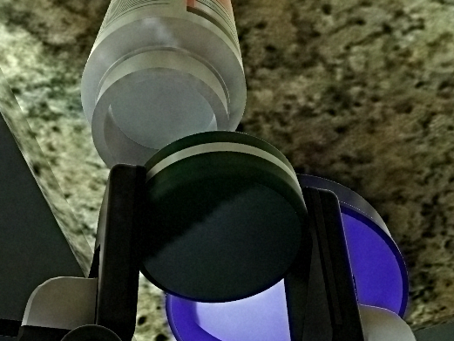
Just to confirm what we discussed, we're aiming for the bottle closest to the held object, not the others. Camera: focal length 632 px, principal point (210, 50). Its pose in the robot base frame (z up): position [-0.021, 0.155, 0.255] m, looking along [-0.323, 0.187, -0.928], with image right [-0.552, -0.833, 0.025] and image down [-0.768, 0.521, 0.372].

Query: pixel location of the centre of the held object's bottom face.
(215, 199)

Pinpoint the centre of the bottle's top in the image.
(160, 130)

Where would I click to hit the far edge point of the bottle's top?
(160, 189)

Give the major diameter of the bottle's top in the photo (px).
139 px

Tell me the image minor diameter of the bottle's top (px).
120 px

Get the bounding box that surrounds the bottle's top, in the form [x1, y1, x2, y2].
[90, 67, 229, 189]

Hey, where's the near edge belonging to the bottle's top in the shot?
(160, 67)

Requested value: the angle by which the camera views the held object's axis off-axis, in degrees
41 degrees

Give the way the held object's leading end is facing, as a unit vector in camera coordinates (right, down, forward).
[-0.08, -0.47, 0.88]

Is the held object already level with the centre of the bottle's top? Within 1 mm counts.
No

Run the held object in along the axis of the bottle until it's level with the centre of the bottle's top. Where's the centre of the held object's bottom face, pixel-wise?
(212, 140)

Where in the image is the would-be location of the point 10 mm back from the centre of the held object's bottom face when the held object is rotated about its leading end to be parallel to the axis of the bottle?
(216, 226)

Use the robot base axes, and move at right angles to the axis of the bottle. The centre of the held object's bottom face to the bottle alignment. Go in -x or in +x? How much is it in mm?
+x, 10.5 mm

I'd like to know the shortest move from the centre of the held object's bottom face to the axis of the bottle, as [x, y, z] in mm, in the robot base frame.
[10.5, 10.0, 0.0]

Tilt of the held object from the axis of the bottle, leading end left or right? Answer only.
Left

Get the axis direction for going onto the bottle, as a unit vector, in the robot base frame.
[0.00, 0.00, -1.00]

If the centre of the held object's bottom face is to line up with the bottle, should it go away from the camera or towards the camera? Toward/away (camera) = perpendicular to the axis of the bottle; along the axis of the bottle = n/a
Towards

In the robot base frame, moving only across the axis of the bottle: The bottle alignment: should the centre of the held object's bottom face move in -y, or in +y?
+y

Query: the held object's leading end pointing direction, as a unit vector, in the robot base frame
[0.12, -0.01, -0.99]

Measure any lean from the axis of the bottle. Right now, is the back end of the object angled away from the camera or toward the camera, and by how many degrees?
Away from the camera, 6 degrees

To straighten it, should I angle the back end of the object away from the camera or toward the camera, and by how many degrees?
Toward the camera, 6 degrees
